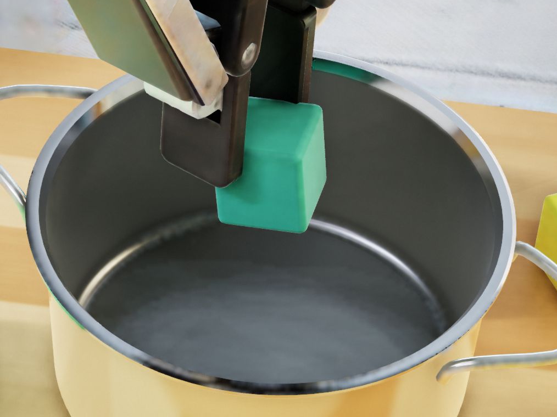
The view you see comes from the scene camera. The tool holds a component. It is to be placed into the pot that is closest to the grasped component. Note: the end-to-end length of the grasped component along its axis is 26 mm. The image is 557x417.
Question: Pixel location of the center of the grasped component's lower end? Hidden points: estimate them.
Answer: [273, 202]

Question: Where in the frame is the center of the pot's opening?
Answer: [271, 204]

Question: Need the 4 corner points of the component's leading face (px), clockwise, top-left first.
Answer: [242, 169], [328, 180], [305, 237], [217, 225]

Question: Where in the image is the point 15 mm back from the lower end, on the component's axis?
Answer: [269, 158]

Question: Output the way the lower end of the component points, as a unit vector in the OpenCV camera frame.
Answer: [0.06, 0.77, 0.64]

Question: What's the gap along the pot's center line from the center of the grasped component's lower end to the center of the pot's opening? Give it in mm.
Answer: 1.9 mm

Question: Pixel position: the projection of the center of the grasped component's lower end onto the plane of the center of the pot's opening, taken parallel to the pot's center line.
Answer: [272, 207]

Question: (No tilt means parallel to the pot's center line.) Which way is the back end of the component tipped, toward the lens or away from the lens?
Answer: Away from the lens

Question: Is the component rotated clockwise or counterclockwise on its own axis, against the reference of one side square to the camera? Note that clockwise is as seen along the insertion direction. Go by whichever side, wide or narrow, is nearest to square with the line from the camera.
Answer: Clockwise

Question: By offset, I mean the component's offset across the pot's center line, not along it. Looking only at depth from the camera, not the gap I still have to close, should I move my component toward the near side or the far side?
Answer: Toward the far side.

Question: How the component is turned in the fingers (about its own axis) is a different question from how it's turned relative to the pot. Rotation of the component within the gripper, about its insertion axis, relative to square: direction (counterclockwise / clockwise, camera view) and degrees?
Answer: counterclockwise, 19°

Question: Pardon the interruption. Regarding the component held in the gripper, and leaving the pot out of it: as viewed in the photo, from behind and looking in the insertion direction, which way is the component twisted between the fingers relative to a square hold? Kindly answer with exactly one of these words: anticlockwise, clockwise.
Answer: anticlockwise
